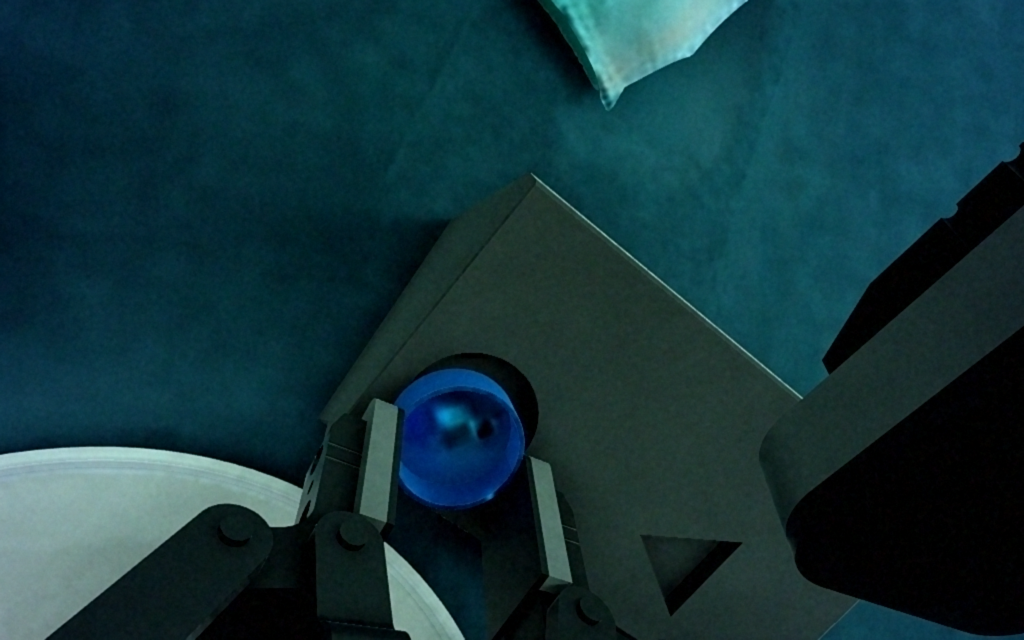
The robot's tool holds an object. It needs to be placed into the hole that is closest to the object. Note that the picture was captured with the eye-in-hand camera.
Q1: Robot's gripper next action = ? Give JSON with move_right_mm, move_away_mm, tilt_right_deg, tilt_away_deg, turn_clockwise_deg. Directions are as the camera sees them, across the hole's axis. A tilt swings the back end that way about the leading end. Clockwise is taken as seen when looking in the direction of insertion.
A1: {"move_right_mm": 4.5, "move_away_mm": -0.9, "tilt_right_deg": -5, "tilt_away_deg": 1, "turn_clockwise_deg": 0}
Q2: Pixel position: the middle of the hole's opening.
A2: (469, 417)
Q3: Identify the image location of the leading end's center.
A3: (451, 428)
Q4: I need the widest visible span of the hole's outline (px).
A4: 140 px
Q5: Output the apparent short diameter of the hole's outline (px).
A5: 125 px
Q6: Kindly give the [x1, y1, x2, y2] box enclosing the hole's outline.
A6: [399, 352, 538, 479]
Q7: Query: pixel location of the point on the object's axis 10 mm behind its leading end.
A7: (457, 448)
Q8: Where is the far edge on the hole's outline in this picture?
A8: (476, 478)
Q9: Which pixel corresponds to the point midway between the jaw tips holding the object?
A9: (444, 479)
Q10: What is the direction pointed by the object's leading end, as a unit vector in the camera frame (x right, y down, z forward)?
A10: [-0.20, -0.29, 0.94]
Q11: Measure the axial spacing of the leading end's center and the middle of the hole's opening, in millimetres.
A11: 2.7 mm
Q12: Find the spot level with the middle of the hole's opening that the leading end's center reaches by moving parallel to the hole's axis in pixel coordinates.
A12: (451, 423)
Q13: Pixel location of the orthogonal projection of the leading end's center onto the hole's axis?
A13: (470, 422)
